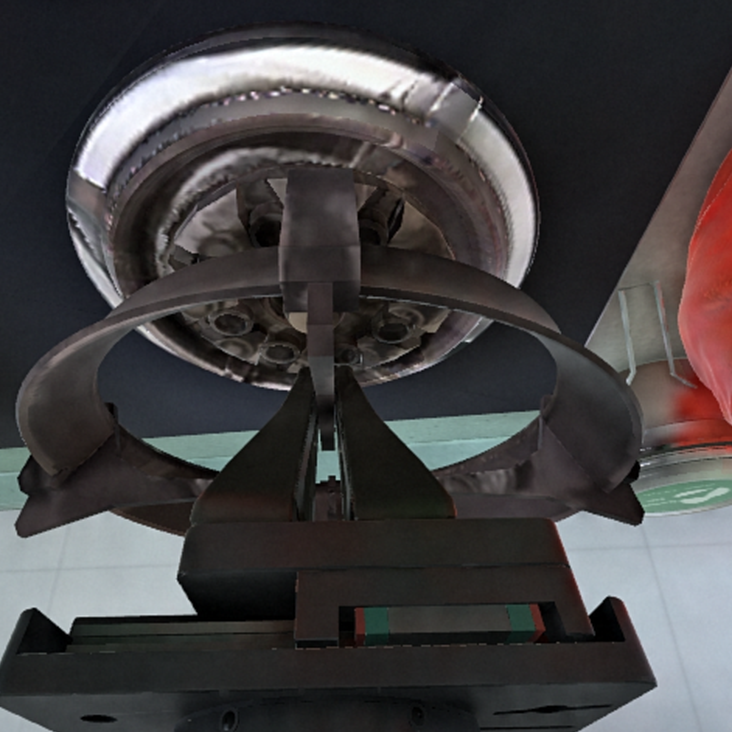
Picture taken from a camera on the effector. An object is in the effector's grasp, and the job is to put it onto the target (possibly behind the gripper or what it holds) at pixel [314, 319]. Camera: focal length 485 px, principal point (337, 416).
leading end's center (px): (329, 397)
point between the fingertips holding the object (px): (326, 378)
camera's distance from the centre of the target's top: 25.5 cm
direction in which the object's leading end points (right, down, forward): [-0.02, -0.89, 0.46]
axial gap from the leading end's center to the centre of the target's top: 44.6 mm
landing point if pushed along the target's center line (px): (329, 322)
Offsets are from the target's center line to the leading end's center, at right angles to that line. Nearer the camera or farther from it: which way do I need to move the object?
Nearer the camera.
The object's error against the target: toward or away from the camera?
Away
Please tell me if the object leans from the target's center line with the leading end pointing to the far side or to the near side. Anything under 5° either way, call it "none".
none
